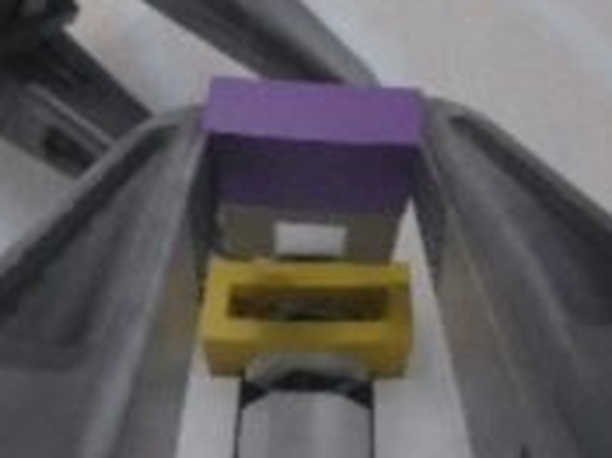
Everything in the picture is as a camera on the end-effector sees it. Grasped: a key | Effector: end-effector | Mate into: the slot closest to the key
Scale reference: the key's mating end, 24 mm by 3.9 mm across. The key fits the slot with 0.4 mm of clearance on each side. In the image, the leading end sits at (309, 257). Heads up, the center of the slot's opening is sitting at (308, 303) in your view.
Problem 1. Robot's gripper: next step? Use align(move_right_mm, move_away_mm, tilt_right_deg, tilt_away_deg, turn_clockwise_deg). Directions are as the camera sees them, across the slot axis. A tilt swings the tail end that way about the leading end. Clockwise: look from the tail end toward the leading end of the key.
align(-0.2, -4.3, -1, 7, -4)

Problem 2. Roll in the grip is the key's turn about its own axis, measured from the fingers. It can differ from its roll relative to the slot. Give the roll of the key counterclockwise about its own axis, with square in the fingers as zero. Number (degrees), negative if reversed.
-6

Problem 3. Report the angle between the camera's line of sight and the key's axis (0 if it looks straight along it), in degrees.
23

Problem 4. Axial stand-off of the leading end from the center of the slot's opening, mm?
7.9 mm

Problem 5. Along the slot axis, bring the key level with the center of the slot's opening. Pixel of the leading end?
(309, 280)

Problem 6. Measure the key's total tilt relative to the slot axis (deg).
7
